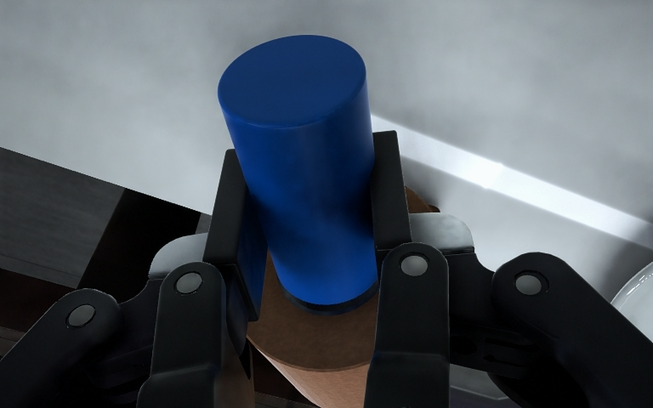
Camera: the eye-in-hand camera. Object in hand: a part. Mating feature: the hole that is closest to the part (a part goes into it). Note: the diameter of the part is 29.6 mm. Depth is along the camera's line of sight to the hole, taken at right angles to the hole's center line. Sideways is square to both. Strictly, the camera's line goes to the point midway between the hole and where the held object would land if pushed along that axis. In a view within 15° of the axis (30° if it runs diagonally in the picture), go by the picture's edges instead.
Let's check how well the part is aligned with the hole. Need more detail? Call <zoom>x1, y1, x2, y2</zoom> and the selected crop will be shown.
<zoom>140, 0, 490, 350</zoom>
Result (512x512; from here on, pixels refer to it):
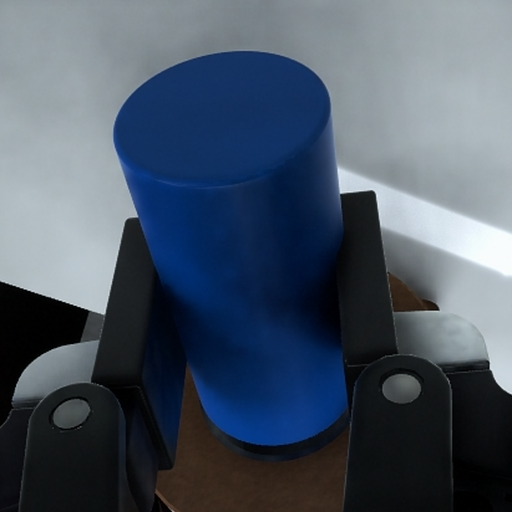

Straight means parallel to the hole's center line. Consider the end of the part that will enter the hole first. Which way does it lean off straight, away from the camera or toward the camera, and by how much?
Toward the camera, 4.7°

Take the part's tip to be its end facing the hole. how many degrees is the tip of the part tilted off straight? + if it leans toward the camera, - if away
+4.7°

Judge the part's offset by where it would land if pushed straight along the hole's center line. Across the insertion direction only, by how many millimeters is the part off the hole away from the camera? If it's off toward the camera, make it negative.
-2.5 mm

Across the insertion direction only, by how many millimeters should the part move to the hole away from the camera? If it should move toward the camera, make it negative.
+2.5 mm
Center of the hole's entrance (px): (281, 381)
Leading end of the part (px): (277, 378)
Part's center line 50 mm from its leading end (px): (232, 170)
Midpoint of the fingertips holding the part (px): (258, 248)
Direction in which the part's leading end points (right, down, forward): [0.13, 0.66, 0.74]
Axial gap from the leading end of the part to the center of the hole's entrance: 0.54 cm
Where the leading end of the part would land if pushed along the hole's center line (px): (284, 392)
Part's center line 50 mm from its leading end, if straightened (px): (191, 210)
